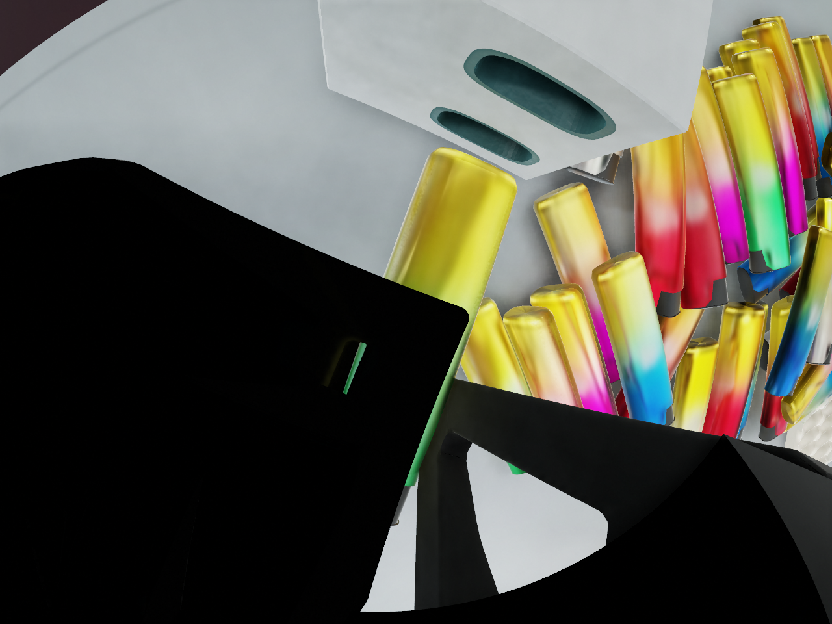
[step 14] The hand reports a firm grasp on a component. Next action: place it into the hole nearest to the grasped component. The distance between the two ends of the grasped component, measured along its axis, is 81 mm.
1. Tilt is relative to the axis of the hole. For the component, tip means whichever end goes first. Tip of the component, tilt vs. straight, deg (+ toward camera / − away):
-7°
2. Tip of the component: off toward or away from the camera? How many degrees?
Away, 7°
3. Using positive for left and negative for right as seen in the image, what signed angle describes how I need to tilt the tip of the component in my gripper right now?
-4°
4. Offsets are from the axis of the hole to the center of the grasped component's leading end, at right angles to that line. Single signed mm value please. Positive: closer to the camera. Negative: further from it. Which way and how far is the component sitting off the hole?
5.9
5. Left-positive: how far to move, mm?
0.6 mm
